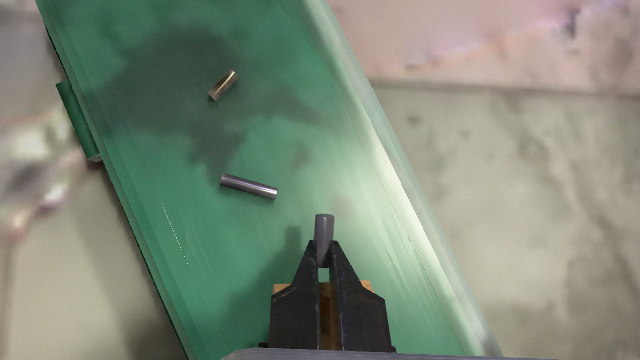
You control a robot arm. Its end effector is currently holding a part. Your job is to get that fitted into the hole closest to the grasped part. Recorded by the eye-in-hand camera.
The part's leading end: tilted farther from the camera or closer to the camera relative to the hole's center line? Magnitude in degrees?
18 degrees closer
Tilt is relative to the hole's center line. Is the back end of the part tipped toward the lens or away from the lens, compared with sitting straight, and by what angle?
Away from the lens, 18°
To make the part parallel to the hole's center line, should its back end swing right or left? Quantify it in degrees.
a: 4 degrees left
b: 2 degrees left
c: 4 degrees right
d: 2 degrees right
d
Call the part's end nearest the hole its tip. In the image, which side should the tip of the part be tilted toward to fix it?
Left
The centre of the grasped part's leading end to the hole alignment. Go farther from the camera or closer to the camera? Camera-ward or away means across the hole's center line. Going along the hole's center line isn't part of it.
Closer
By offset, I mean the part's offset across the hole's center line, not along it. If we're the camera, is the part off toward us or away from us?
away from us
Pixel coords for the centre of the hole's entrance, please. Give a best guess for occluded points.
[317, 305]
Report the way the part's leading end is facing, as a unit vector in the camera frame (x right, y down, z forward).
[-0.06, 0.99, 0.16]
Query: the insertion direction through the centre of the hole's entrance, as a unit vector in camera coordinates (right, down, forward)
[-0.08, 0.89, 0.45]
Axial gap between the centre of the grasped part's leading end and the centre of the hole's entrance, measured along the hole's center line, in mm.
8.3 mm
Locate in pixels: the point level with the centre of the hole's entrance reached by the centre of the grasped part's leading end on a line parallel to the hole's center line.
[319, 288]
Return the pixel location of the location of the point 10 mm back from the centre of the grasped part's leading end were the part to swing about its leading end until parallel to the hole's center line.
[324, 237]
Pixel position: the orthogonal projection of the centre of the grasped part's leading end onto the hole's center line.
[319, 281]
